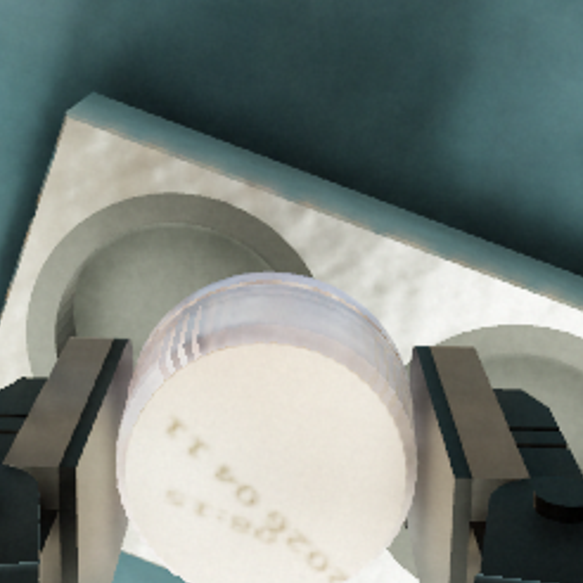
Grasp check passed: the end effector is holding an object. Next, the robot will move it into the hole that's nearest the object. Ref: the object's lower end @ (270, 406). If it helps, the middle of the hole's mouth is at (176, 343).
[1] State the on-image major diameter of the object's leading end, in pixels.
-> 281
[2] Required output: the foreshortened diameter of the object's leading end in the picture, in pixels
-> 262
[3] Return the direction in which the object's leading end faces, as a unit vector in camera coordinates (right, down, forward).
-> [0.02, -0.22, 0.98]
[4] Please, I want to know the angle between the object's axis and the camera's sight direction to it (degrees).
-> 23
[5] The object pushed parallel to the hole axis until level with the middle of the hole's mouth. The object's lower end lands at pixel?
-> (287, 338)
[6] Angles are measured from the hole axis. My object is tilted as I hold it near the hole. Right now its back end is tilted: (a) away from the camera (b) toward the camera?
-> b
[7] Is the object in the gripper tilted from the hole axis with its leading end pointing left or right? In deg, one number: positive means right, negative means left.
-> -4
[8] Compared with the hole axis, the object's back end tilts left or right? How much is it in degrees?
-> 4 degrees right
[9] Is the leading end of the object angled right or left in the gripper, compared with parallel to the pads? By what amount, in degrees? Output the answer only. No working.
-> 0 degrees
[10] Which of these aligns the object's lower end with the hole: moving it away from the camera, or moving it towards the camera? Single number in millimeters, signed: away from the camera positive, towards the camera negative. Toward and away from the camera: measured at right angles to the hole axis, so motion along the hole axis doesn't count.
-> 6.2
